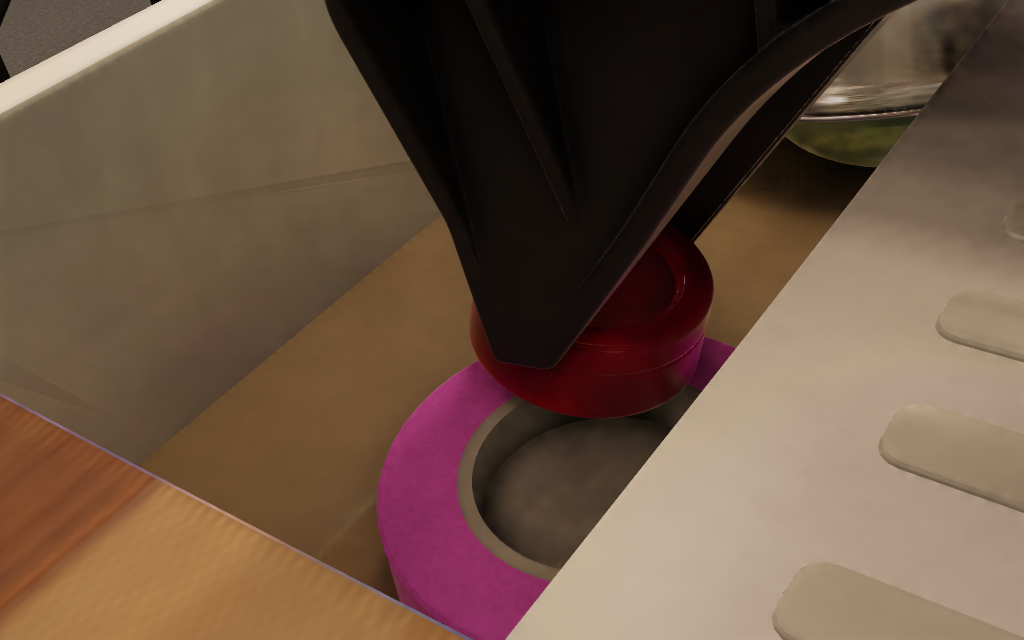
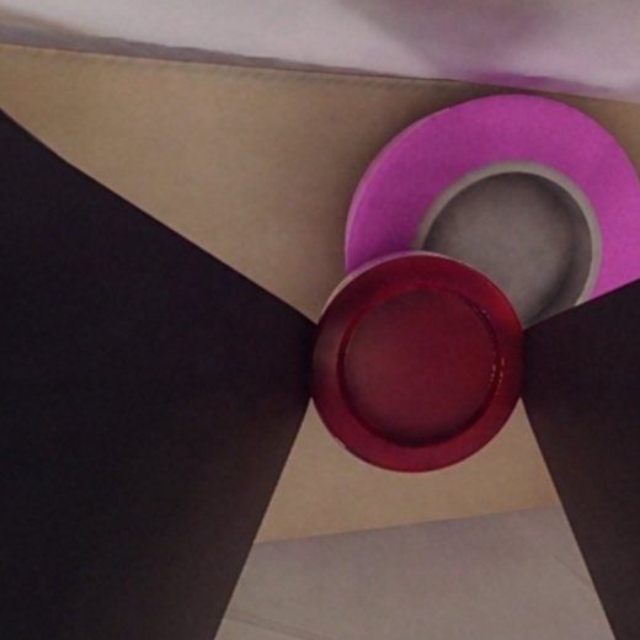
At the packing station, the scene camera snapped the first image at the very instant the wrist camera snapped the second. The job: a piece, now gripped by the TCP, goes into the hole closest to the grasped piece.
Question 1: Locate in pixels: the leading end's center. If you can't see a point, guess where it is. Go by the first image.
(584, 333)
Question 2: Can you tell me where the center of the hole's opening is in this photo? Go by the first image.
(602, 467)
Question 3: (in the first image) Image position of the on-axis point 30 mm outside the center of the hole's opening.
(588, 334)
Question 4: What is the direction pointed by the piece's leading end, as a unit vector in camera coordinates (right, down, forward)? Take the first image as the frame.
[-0.09, 0.73, 0.67]
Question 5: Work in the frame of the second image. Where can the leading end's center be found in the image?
(412, 344)
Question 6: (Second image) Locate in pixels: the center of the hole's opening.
(509, 265)
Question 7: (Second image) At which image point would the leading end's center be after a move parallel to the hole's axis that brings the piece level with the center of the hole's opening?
(409, 335)
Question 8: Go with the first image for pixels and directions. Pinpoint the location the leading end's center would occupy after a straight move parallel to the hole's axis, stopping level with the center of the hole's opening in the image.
(586, 354)
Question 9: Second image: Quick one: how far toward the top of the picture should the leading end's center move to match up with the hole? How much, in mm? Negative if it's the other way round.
17
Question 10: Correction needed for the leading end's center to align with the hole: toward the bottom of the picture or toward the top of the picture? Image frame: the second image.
Up
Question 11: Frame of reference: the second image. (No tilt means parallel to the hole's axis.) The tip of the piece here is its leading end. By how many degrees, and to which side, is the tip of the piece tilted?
2.6° to the right
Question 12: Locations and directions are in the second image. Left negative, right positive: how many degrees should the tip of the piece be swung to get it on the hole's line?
-2.6°
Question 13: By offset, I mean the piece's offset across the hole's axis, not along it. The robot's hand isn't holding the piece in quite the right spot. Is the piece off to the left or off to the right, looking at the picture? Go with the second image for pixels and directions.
It's off to the left.
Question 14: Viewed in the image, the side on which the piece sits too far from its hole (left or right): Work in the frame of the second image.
Left
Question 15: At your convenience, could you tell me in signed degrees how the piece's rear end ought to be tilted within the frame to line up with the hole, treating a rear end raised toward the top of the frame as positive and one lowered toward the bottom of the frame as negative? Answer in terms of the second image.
-12.9°
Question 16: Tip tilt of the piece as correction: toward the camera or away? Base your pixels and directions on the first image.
As correction, the tip should be tilted 4.6° toward the camera.
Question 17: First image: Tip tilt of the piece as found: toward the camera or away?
As found, the tip is tilted 4.6° away from the camera.
